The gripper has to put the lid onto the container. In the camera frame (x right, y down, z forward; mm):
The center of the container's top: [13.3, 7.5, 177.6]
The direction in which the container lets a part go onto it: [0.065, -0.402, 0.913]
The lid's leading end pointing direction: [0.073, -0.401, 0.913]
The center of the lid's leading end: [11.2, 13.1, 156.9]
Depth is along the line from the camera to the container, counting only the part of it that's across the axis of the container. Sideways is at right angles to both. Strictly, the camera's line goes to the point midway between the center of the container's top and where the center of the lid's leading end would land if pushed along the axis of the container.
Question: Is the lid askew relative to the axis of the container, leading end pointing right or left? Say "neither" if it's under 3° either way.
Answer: neither

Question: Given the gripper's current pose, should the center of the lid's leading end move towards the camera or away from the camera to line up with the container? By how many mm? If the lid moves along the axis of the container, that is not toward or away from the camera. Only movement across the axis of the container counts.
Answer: 3.2 mm away

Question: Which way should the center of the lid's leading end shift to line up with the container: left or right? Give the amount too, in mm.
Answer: 0.5 mm right
